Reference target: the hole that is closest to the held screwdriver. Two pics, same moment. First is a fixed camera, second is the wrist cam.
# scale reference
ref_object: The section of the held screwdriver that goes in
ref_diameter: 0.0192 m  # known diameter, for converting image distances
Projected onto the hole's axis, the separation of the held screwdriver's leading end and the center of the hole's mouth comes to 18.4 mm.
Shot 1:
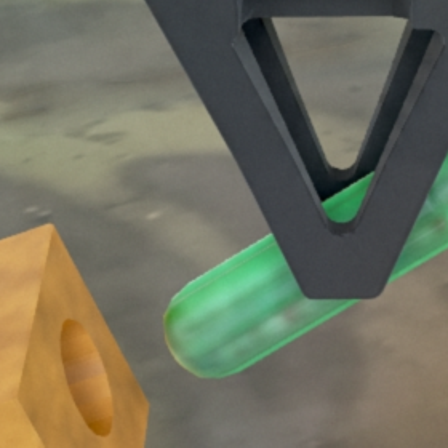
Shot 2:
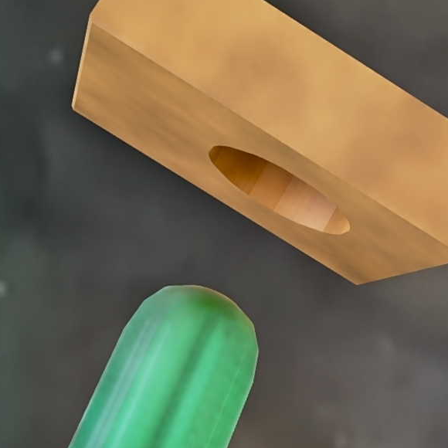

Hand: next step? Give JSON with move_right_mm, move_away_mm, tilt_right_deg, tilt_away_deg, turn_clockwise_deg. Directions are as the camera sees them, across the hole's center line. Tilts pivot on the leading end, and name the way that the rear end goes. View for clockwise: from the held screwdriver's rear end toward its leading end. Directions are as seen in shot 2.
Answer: {"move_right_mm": 0.4, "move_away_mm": -0.1, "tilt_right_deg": -6, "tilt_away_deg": 11, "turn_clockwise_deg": 0}
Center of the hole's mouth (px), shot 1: (87, 377)
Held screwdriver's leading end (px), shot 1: (175, 350)
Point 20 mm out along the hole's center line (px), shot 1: (182, 346)
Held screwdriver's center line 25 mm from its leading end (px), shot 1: (284, 285)
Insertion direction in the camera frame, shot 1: [-0.94, 0.31, 0.13]
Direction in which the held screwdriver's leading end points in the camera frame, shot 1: [-0.85, 0.51, 0.14]
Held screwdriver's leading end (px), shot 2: (213, 297)
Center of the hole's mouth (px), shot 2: (278, 191)
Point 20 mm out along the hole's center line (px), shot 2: (210, 308)
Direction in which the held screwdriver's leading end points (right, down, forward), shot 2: [0.36, -0.83, 0.43]
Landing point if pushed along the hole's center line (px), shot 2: (275, 189)
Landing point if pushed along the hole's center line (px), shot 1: (87, 379)
